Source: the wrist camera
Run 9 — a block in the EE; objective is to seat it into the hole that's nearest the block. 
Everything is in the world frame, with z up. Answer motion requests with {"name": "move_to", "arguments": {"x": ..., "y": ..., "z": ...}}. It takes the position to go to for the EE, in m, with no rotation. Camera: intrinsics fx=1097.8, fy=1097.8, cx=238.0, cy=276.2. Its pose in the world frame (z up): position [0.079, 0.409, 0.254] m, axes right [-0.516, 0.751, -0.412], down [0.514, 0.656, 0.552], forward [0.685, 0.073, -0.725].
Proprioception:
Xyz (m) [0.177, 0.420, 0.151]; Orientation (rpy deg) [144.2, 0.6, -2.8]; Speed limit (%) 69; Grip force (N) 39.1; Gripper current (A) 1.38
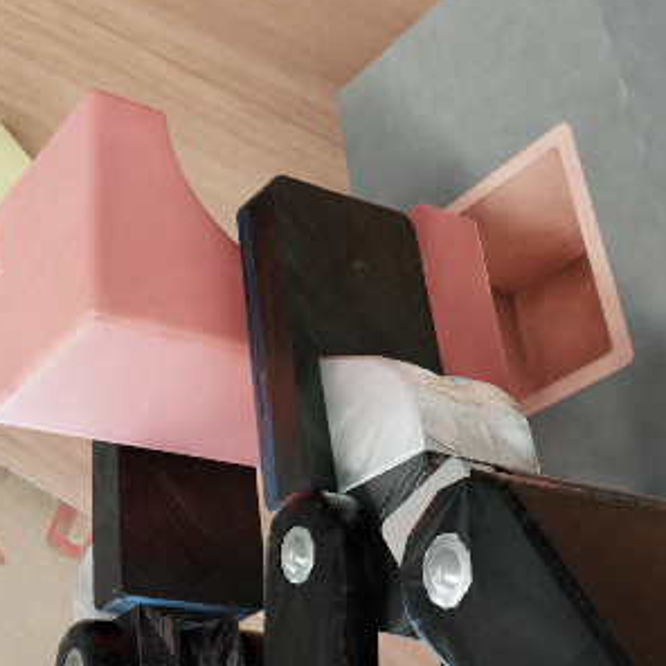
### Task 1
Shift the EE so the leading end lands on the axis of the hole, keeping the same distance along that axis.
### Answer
{"name": "move_to", "arguments": {"x": 0.164, "y": 0.419, "z": 0.148}}
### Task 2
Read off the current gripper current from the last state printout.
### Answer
1.38 A
